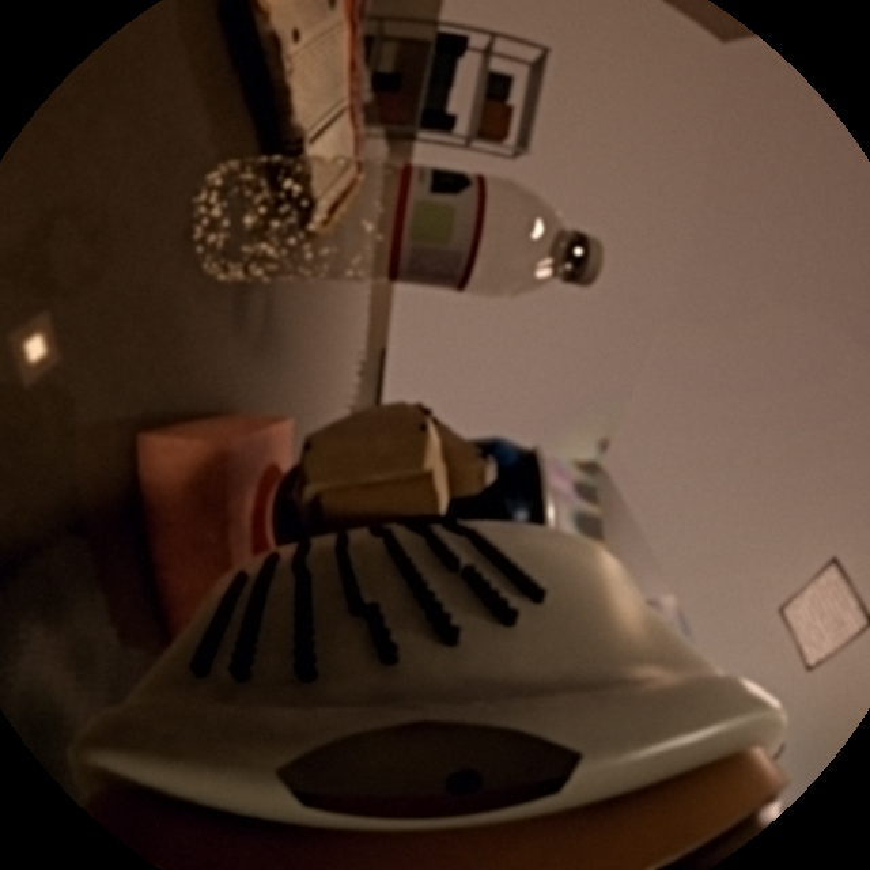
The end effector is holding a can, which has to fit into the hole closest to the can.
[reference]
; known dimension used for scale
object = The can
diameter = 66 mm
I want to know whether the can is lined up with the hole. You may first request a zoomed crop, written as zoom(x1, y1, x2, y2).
zoom(170, 280, 680, 790)
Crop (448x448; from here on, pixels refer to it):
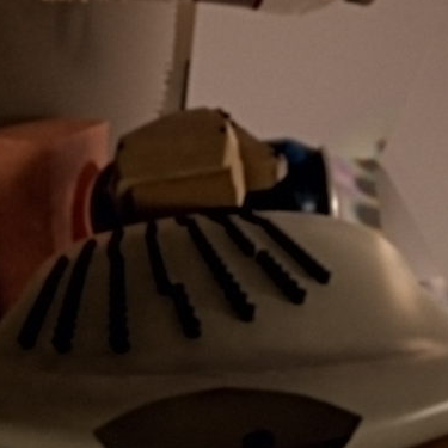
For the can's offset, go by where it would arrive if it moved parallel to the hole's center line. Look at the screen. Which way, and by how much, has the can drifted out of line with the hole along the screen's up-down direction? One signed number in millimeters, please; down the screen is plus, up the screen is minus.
-2 mm
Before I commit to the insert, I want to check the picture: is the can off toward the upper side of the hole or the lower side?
It's off toward the upper side in the picture.
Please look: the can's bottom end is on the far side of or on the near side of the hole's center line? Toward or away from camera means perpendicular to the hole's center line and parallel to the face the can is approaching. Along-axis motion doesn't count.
near side
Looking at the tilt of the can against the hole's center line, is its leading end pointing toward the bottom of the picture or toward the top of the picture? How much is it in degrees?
5° down
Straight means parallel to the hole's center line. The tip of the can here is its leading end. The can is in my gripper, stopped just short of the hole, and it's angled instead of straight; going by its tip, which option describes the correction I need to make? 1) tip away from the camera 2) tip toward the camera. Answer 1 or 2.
2
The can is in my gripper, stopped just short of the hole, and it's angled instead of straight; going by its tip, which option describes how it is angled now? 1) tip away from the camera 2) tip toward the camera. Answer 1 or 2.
1
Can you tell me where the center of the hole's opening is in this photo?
[89, 213]
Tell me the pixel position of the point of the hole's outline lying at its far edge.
[101, 214]
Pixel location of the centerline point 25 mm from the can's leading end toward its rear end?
[149, 212]
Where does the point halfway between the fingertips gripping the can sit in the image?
[209, 196]
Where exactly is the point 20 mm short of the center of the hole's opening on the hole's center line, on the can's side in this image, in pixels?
[119, 216]
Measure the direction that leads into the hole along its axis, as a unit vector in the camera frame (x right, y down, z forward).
[-0.99, -0.08, -0.15]
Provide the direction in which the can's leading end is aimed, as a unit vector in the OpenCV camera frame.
[-0.97, 0.12, 0.23]
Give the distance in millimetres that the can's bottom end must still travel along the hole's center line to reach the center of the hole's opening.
19 mm
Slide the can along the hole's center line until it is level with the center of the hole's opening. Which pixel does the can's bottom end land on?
[83, 209]
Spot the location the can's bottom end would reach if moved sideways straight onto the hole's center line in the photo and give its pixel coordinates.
[116, 216]
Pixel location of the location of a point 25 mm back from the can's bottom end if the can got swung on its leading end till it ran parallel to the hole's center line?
[154, 216]
